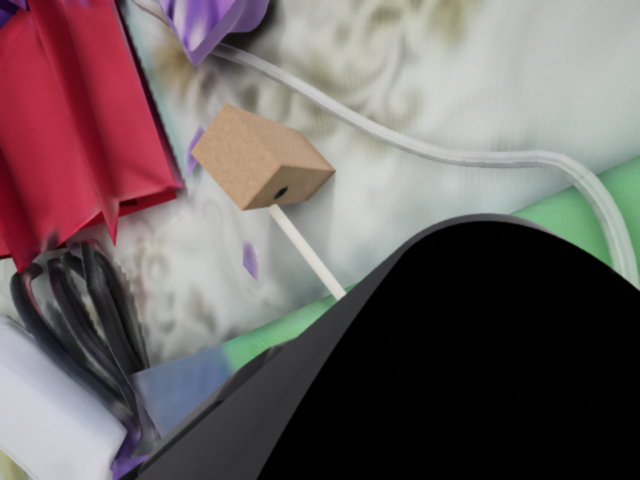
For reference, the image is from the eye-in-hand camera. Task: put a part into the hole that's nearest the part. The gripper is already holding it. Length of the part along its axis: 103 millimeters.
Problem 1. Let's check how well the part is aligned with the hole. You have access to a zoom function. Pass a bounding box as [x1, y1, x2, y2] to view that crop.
[230, 170, 340, 280]
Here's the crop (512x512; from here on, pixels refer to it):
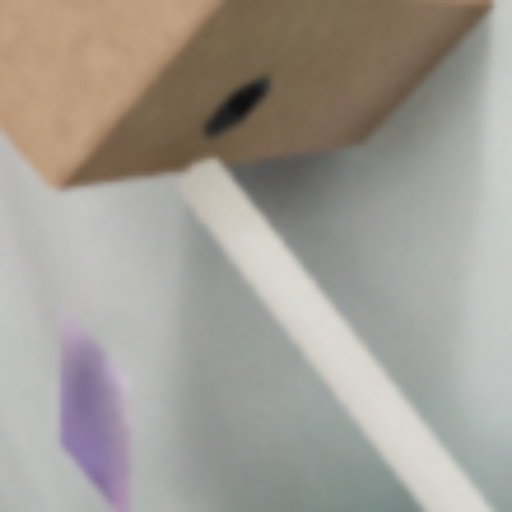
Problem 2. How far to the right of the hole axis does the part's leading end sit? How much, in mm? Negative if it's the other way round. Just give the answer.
-5.8
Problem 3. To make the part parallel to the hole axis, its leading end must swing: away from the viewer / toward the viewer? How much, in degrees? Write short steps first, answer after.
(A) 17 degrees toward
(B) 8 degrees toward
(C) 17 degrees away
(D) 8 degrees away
If it were straight, the part would be seen about 74° from end-on
It's seen about 66° from end-on
Its tail end leans 74 - 66 = 8° toward the viewer, so its leading end points away from the viewer
=> B
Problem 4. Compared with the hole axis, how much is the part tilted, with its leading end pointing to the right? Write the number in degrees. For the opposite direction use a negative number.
+3
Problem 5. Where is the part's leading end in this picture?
(196, 173)
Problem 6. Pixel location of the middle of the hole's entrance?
(237, 107)
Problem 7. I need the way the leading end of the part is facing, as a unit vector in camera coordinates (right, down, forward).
[-0.60, -0.76, 0.25]
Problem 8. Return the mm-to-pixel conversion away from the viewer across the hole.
3.7
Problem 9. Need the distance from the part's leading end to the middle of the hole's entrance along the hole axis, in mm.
1.7 mm
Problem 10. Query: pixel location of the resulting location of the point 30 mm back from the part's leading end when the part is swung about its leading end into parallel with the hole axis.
(456, 464)
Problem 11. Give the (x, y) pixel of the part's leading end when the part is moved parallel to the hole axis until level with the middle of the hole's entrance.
(182, 157)
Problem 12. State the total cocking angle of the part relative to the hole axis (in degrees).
9 degrees
